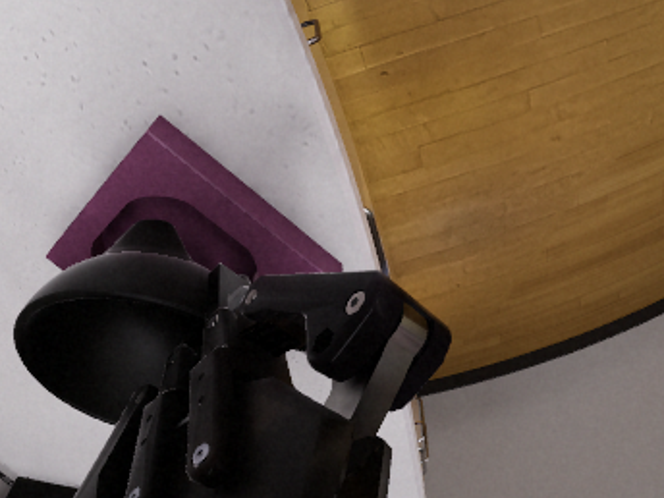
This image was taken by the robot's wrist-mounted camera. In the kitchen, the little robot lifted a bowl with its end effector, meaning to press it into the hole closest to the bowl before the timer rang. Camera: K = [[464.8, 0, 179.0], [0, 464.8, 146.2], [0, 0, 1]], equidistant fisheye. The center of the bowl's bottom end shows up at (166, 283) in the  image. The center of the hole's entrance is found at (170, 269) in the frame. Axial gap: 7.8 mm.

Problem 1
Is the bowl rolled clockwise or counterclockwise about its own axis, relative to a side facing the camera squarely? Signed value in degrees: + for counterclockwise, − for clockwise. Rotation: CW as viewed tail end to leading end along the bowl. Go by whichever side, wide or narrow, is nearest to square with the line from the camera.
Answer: -27
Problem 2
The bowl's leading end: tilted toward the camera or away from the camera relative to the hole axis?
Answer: Toward
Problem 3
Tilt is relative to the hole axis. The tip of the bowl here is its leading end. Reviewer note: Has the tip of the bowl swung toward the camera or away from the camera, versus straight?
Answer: The tip has swung 3° toward the camera.
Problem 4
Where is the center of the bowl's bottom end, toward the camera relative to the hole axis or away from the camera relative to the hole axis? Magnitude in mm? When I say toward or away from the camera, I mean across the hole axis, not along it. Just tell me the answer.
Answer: Away, 3.3 mm
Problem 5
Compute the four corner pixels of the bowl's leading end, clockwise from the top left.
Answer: (77, 277), (150, 206), (264, 285), (178, 340)
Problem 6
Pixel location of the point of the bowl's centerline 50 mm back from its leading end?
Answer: (145, 359)
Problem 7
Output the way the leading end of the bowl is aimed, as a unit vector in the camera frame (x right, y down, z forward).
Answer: [0.17, -0.50, 0.85]
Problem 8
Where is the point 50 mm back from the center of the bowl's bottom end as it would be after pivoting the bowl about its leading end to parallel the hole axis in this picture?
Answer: (136, 353)
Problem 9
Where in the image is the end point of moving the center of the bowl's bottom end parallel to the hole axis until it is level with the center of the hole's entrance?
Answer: (170, 273)
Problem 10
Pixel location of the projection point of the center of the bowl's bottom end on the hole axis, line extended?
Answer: (167, 278)
